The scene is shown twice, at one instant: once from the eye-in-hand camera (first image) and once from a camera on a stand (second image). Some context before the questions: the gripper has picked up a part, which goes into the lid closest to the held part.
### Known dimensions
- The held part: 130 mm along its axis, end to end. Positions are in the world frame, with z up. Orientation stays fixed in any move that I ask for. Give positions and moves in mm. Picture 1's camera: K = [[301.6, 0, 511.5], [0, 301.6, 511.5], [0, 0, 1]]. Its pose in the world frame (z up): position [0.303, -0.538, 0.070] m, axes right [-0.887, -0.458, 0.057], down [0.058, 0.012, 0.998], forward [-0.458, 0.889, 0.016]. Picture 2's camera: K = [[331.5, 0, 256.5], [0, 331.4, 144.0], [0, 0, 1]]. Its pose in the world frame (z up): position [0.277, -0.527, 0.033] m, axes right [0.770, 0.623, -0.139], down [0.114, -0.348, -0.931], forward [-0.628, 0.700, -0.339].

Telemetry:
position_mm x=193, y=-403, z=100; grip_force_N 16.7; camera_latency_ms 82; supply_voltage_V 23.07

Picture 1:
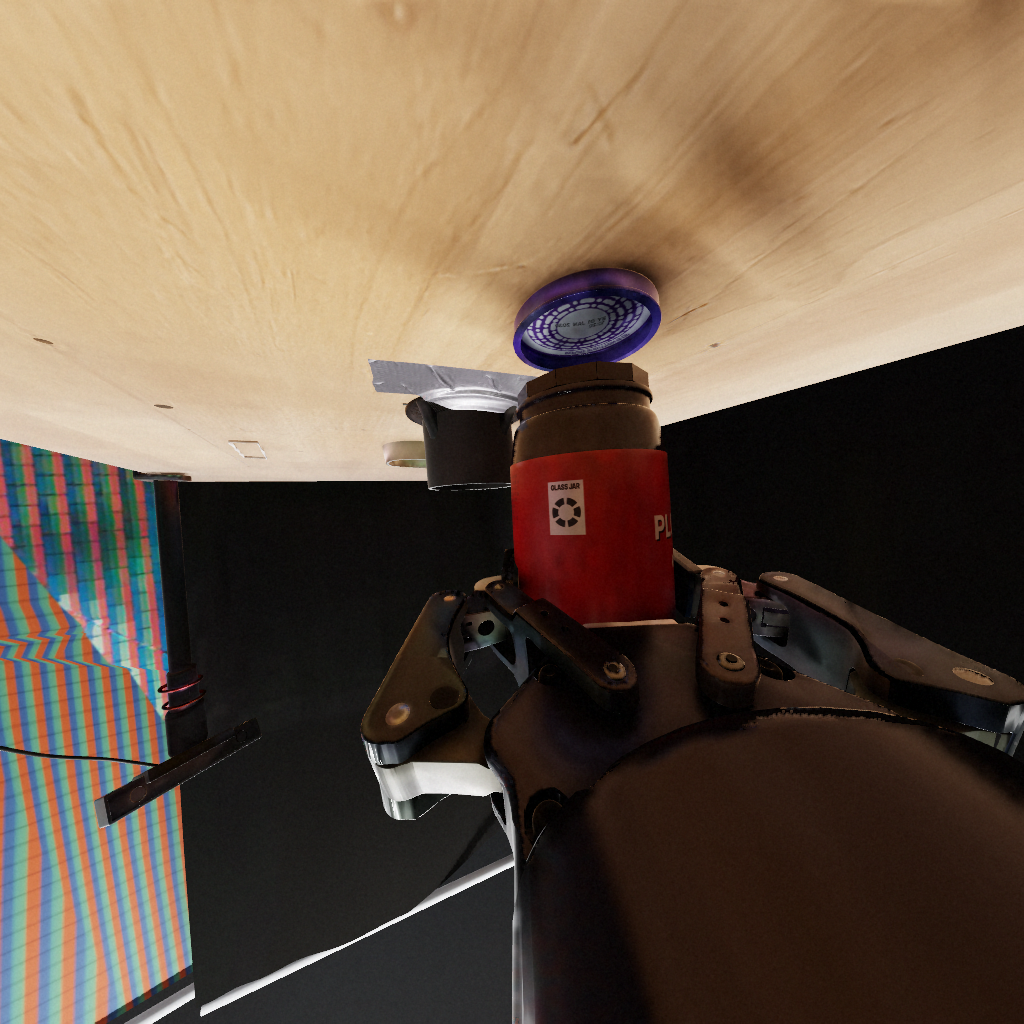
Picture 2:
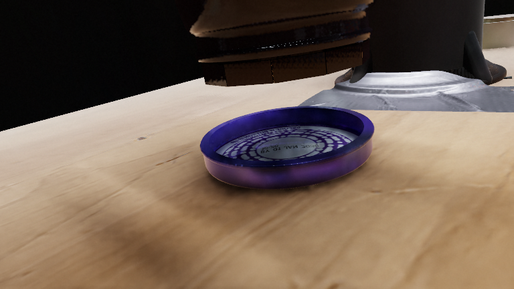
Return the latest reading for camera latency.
82 ms

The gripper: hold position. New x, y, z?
x=193, y=-403, z=100
